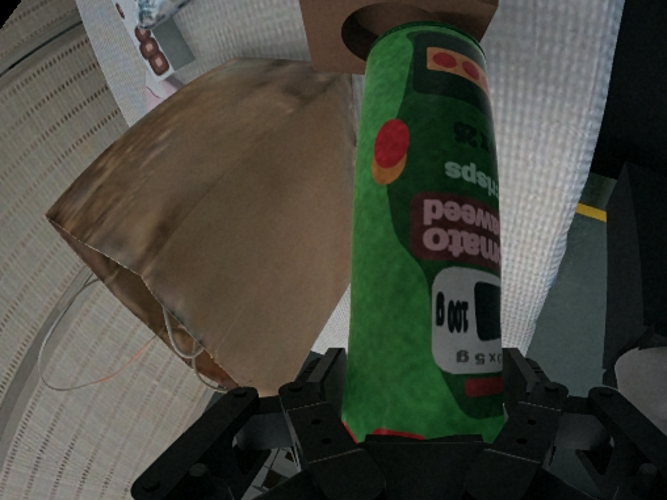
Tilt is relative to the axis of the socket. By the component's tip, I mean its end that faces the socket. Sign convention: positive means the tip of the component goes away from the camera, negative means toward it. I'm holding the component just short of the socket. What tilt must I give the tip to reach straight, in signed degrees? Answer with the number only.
-10
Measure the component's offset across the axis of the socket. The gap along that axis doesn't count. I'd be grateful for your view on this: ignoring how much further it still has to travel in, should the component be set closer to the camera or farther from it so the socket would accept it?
farther
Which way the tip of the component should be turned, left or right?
It should be turned to the right.
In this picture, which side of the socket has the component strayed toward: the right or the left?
It has strayed toward the right.
